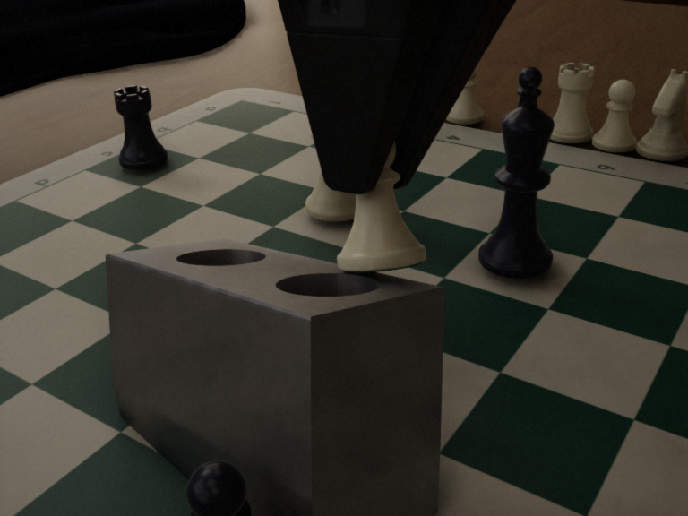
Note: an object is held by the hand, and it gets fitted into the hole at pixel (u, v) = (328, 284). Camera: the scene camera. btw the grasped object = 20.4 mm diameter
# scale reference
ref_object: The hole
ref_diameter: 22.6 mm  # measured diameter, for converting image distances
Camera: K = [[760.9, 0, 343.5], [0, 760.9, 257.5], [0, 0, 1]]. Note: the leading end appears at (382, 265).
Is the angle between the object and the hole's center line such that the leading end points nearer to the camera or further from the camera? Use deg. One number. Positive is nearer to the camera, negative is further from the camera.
4.2
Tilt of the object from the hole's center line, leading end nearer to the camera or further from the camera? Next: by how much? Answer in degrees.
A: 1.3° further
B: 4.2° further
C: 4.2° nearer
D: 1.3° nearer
C
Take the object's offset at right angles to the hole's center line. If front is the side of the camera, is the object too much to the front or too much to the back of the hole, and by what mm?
Too much to the back, 11.8 mm.
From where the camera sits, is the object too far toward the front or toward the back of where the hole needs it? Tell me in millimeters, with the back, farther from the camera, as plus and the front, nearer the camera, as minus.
+11.8 mm
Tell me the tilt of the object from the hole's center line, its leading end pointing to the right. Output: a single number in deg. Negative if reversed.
6.5
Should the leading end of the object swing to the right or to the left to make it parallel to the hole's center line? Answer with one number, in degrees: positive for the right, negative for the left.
-6.5
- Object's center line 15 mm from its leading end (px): (375, 201)
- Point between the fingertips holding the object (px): (368, 190)
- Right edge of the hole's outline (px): (380, 284)
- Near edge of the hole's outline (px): (326, 296)
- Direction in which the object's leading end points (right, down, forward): [0.11, 0.99, 0.11]
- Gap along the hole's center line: 1.7 mm
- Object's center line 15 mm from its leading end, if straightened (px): (383, 201)
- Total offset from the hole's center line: 16.9 mm
